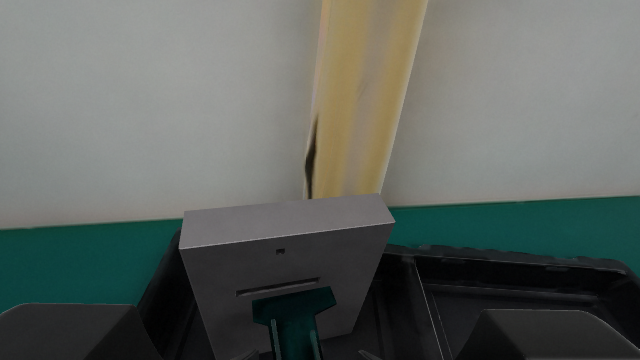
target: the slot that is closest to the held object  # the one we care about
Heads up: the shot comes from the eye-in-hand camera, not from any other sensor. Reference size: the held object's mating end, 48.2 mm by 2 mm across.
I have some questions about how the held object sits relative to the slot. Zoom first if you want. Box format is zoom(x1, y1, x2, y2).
zoom(180, 150, 390, 360)
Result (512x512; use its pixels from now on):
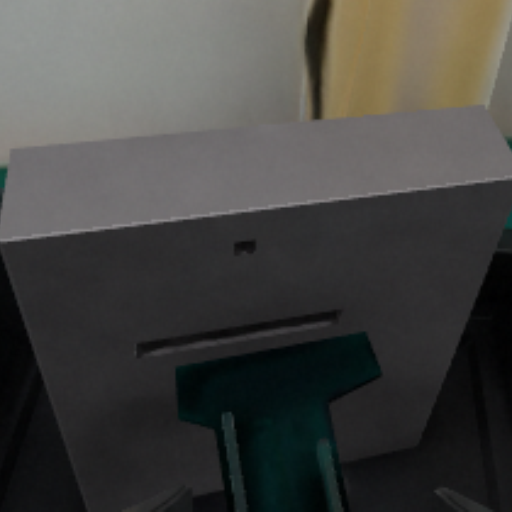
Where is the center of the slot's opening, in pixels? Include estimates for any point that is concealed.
[242, 333]
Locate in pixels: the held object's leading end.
[272, 348]
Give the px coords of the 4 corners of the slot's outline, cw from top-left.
[134, 343], [343, 309], [340, 323], [136, 358]
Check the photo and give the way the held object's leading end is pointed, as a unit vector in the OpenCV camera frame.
[-0.25, -0.64, 0.73]
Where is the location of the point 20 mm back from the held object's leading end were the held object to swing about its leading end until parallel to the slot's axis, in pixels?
[287, 430]
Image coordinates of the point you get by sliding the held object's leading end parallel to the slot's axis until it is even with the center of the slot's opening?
[267, 317]
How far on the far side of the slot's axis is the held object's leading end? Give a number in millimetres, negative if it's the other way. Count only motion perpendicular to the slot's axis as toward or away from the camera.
-4.7
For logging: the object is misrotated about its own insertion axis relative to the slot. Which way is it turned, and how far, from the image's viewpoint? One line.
counterclockwise 3.1 degrees
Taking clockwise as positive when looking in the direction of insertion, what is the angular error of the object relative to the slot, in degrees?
-3.1°
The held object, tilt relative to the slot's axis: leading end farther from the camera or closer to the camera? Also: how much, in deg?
1.0 degrees closer
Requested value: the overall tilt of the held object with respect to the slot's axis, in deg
1.1
